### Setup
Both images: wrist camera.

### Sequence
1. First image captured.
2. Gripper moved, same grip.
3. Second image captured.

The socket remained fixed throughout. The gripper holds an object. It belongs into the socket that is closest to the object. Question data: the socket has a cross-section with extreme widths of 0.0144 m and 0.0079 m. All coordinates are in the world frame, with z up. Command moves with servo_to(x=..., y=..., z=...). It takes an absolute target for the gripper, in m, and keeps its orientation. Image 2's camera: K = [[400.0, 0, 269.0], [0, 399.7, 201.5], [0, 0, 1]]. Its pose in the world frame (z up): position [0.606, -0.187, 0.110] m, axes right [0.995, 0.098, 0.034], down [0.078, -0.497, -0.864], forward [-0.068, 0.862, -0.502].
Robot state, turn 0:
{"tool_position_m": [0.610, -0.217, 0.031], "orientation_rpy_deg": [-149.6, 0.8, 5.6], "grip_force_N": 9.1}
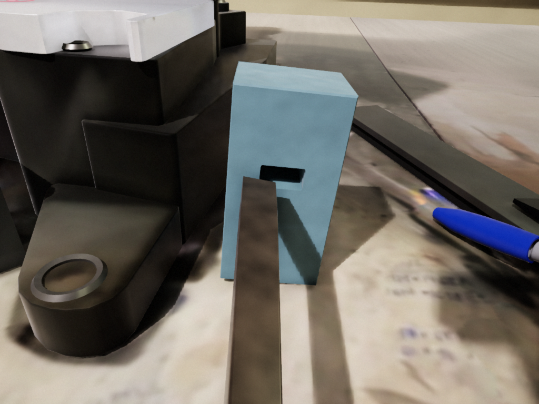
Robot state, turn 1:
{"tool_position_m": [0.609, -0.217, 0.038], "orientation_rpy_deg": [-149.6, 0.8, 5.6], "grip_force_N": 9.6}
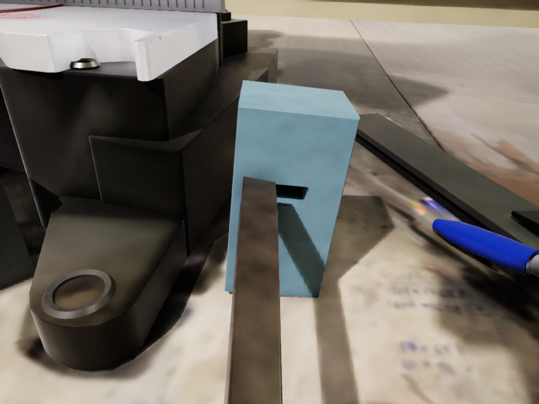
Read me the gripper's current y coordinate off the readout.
-0.217 m
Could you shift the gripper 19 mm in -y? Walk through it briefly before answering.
Now at [0.609, -0.217, 0.038]
Move by [0.000, -0.019, 0.000]
x: 0.609 + 0.000 = 0.609
y: -0.217 - 0.019 = -0.236
z: 0.038 + 0.000 = 0.038
So: servo_to(x=0.609, y=-0.236, z=0.038)
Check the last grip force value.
9.6 N
